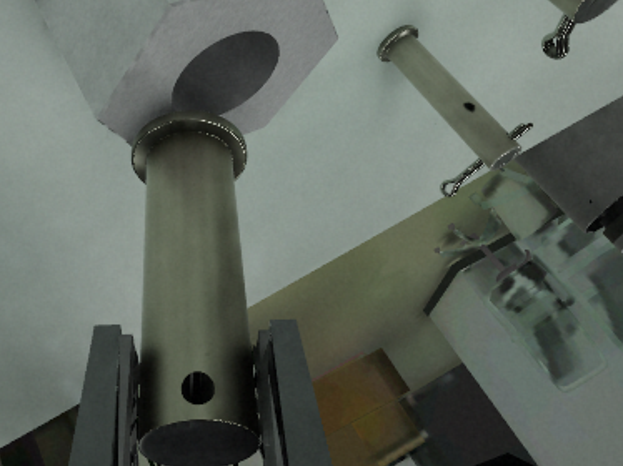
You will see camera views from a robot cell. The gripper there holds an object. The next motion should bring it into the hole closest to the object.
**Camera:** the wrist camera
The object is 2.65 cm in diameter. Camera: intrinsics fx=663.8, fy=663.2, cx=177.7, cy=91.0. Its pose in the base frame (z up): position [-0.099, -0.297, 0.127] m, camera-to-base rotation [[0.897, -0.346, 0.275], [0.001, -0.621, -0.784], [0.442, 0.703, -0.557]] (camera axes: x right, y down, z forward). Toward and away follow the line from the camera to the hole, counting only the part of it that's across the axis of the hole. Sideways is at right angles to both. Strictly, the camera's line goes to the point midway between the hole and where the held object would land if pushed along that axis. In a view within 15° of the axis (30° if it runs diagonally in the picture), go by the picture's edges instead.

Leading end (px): (188, 150)
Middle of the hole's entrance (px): (226, 77)
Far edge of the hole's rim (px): (241, 104)
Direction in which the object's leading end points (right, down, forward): [-0.01, -0.66, 0.76]
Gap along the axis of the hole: 7.2 mm
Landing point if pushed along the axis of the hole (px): (175, 127)

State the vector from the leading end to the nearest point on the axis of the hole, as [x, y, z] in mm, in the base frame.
[13.2, 11.8, 0.0]

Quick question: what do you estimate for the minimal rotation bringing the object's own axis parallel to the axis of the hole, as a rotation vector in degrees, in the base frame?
[11, 25, 0]

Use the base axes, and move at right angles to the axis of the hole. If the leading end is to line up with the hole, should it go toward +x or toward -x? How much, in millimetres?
13.2 mm +x

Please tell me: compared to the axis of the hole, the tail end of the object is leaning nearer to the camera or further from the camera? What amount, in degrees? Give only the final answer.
20° nearer

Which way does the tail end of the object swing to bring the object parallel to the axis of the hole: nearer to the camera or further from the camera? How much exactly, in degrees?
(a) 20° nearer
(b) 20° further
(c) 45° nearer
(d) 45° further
b

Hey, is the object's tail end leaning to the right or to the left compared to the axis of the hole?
Left

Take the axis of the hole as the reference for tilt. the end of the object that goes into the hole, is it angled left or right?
right

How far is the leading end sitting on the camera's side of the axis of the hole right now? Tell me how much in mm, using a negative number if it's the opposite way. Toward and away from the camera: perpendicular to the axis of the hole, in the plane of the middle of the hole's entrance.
-6.5
